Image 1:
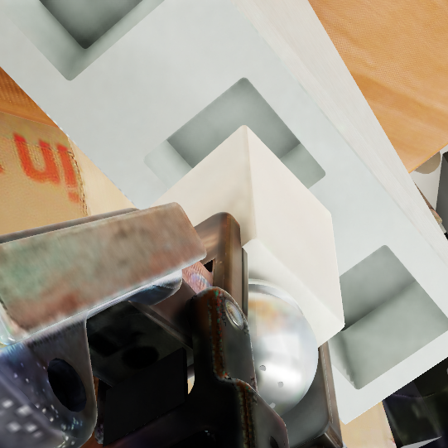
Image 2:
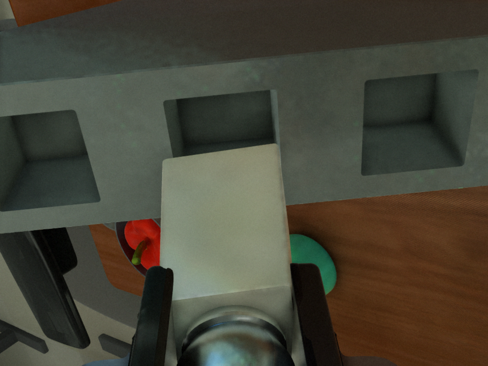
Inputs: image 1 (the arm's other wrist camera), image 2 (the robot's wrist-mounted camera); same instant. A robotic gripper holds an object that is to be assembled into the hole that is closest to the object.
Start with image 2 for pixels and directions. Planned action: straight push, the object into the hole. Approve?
No. Turn the object 3 degrees clockwise, as seen from its tail end. Then guide it straight in.
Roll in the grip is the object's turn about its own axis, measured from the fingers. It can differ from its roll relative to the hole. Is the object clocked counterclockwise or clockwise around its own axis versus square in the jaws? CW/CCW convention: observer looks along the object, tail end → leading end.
Counterclockwise
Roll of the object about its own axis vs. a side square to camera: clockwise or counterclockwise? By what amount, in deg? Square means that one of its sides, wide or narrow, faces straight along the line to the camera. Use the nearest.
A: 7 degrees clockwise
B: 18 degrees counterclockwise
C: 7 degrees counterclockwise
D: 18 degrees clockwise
C
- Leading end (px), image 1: [239, 211]
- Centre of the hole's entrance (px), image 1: [235, 166]
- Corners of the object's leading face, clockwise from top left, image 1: [145, 208], [244, 122], [332, 214], [235, 292]
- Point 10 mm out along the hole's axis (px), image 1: [236, 179]
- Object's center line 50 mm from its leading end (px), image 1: [247, 308]
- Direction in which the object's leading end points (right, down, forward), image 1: [-0.03, -0.44, 0.90]
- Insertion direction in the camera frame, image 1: [-0.03, -0.43, 0.90]
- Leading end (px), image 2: [228, 197]
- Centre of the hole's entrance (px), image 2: [225, 144]
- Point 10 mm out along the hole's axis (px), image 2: [226, 158]
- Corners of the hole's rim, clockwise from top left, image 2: [162, 100], [276, 89], [282, 184], [179, 194]
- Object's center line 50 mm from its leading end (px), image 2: [233, 317]
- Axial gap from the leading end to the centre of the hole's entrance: 33.3 mm
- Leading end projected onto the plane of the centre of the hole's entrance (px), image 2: [226, 145]
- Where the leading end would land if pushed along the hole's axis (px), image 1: [235, 165]
